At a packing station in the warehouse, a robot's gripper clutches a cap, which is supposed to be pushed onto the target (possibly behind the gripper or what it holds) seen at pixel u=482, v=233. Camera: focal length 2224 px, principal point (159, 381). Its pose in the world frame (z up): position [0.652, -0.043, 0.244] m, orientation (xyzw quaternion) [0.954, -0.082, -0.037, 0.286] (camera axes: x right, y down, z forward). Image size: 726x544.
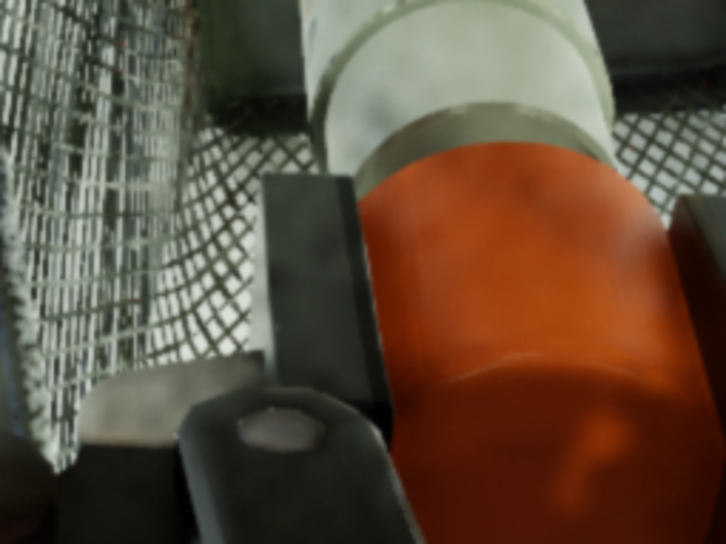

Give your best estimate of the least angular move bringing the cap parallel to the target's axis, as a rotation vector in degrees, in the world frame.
[-5, 0, 0]
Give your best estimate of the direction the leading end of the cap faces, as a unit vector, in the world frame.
[0.01, 0.09, -1.00]
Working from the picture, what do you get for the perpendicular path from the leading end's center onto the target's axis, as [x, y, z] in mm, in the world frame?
[0.1, -1.7, 0.0]
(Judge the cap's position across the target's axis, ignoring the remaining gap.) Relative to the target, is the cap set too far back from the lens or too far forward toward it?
Too far forward toward the lens, 1.7 mm.
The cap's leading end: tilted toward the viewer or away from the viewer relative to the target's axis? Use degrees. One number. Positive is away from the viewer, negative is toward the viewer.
-5
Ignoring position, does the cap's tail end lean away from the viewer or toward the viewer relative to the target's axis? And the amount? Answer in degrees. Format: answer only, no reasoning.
5° away
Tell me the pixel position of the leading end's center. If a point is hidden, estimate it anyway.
(493, 290)
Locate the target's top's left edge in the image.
(338, 263)
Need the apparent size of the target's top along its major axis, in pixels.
297
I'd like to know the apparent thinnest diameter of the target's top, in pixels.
248
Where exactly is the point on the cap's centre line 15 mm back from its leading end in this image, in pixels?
(515, 414)
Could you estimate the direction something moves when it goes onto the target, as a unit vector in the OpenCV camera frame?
[0.02, -0.55, 0.83]
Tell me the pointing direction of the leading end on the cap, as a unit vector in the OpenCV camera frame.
[0.01, -0.62, 0.78]
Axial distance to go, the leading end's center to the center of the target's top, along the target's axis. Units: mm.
11.8 mm
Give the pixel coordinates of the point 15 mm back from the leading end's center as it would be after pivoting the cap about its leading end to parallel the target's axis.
(515, 399)
